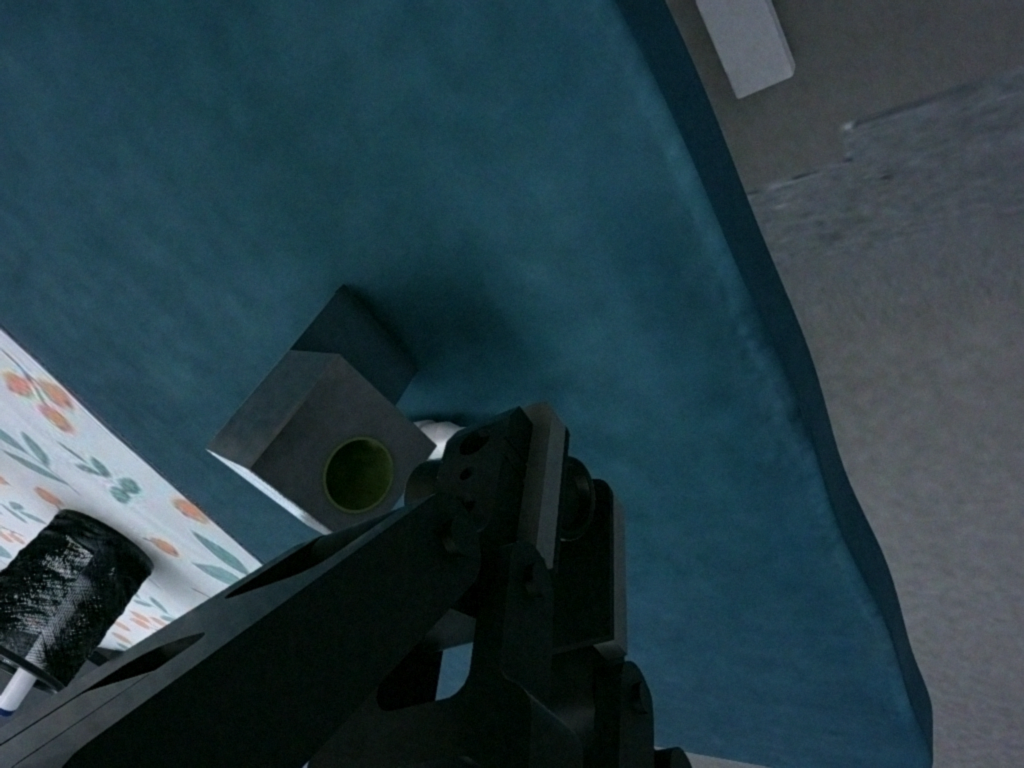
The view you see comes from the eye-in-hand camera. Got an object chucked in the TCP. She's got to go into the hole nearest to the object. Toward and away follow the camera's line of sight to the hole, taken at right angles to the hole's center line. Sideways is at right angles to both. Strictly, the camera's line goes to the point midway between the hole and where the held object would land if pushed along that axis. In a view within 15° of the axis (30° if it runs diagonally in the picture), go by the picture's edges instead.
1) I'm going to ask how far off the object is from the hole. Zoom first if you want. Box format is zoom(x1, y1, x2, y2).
zoom(340, 320, 700, 680)
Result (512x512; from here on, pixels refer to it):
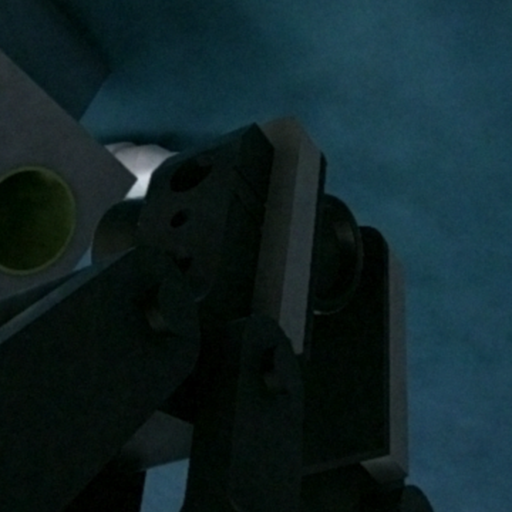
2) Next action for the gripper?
Swing the object's tail end 13° down in the image and 6° toward the camera, pivoting on its leading end. Shift the object 0.0007 m down in the image and 0.0019 m away from the camera. Then push it straight in.
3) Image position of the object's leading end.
[131, 254]
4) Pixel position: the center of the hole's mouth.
[27, 220]
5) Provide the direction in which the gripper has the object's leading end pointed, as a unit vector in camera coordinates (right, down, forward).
[-0.75, 0.11, 0.66]
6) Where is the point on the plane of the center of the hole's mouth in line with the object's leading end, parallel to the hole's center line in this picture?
[20, 214]
